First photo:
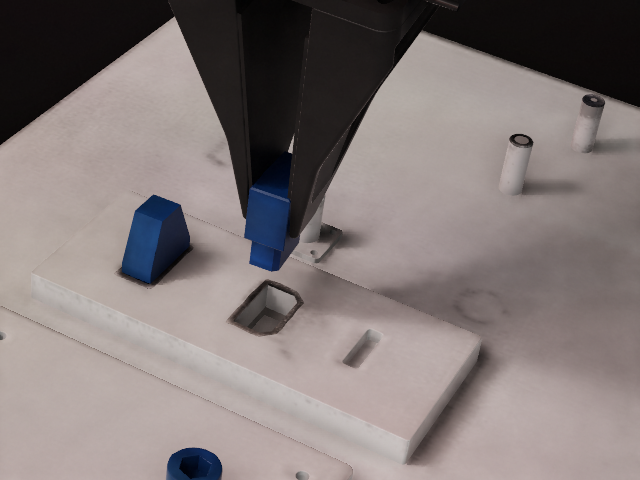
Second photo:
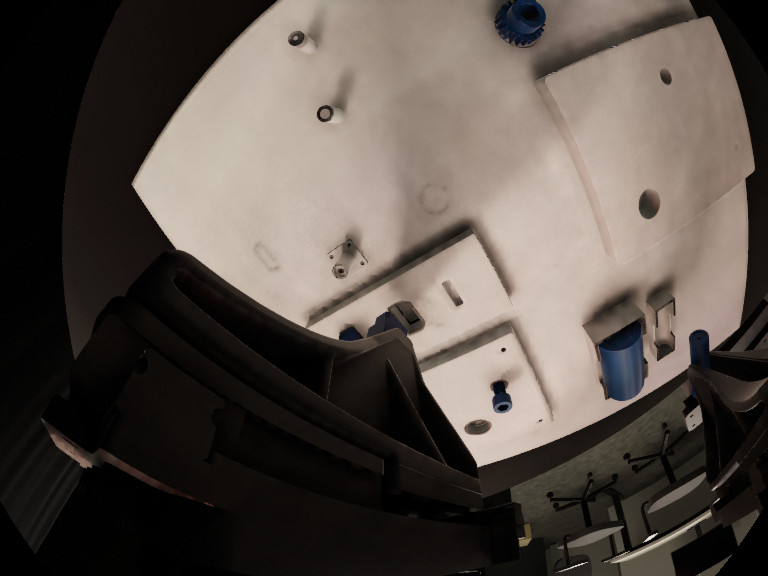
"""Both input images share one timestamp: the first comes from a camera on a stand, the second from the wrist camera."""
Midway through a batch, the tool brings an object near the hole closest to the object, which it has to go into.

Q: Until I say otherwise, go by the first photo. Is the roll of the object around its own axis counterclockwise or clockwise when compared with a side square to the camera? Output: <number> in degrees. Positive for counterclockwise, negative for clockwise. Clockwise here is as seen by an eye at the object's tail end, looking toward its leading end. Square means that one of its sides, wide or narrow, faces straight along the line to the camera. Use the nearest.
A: -19

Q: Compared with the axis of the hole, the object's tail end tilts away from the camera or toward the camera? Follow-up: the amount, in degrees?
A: 0°

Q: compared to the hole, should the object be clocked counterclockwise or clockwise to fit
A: clockwise

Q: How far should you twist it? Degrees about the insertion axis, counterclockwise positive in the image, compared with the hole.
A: -5

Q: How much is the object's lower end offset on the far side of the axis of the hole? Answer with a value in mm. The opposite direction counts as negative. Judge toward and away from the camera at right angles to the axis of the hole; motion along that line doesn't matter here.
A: 8.3

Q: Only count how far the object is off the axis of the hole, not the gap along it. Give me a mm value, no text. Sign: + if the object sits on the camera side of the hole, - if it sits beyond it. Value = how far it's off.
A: -8.3

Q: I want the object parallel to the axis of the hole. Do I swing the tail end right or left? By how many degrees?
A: 0°
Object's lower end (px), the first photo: (275, 251)
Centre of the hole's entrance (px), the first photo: (268, 309)
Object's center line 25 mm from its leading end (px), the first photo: (285, 177)
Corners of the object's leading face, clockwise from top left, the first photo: (274, 230), (301, 239), (276, 273), (248, 263)
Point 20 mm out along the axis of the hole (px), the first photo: (275, 251)
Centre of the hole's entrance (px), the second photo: (407, 317)
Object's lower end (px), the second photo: (392, 325)
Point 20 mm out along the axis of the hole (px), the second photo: (405, 339)
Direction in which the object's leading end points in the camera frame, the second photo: [0.11, -0.48, 0.87]
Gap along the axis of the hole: 13.7 mm
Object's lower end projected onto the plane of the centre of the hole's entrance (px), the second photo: (395, 310)
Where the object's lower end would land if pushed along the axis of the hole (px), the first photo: (270, 290)

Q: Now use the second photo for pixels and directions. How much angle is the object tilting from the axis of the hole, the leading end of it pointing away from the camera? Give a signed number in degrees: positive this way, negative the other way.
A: 0

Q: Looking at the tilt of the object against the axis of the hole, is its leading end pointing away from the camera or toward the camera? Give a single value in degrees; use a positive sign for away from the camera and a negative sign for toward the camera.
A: 0

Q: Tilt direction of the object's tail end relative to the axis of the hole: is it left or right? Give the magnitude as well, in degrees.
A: 0°
